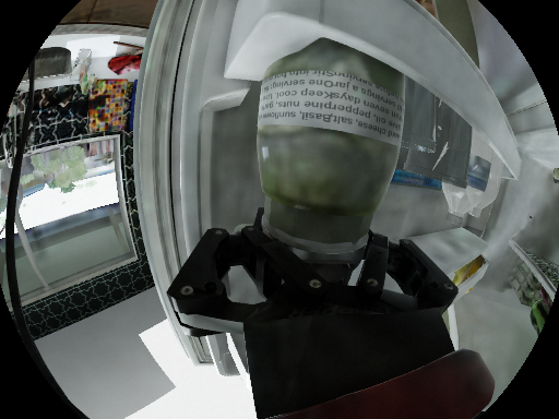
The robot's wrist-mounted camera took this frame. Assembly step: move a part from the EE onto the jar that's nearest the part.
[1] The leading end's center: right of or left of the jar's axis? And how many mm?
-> Right, 0.2 mm

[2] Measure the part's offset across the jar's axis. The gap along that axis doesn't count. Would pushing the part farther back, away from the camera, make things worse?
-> Yes

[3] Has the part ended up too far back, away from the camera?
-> Yes

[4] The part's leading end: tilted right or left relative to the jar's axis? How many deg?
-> 0°

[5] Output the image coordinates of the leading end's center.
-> (316, 222)

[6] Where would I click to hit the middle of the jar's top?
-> (316, 217)

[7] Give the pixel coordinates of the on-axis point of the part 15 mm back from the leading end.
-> (312, 241)

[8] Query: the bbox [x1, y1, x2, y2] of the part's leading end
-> [261, 203, 368, 253]

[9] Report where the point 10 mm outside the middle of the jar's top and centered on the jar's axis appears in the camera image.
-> (314, 231)

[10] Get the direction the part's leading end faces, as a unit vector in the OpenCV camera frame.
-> [0.10, -0.92, -0.37]

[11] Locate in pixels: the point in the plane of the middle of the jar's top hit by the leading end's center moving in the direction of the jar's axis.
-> (317, 214)
